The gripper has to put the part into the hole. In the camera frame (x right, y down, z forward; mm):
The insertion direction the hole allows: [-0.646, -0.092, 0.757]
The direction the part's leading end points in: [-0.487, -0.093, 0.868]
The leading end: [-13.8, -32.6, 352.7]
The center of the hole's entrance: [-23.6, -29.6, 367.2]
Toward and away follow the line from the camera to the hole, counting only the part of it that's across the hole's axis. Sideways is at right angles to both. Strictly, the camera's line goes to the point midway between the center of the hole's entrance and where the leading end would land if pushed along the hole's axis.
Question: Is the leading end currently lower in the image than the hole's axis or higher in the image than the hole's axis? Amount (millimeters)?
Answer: higher, 4.6 mm

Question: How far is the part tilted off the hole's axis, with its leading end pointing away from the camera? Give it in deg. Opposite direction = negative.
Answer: 11

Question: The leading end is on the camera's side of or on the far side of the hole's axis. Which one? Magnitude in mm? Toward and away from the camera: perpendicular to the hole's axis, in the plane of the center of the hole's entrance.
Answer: camera's side, 1.9 mm
